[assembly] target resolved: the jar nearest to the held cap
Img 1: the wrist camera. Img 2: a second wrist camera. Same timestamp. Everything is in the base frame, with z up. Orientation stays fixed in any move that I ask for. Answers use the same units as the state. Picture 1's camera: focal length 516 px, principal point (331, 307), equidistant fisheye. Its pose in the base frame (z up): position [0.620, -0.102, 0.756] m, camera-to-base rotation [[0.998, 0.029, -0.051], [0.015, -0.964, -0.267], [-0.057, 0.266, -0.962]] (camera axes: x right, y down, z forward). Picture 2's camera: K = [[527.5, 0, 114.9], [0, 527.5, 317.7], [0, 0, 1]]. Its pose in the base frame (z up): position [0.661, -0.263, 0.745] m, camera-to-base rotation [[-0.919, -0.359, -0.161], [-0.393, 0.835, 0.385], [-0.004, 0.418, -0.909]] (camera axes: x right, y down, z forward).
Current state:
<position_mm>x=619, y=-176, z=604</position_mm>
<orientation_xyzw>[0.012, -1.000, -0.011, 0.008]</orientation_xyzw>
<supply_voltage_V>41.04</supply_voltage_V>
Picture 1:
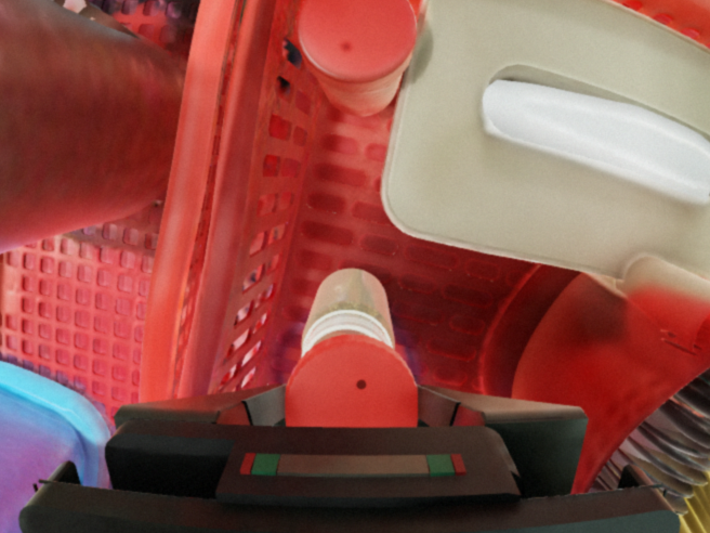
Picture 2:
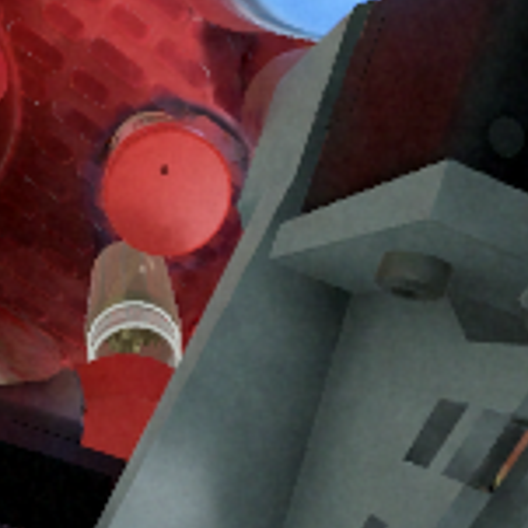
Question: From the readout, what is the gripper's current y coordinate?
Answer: -176
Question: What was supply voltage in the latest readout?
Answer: 41.04 V
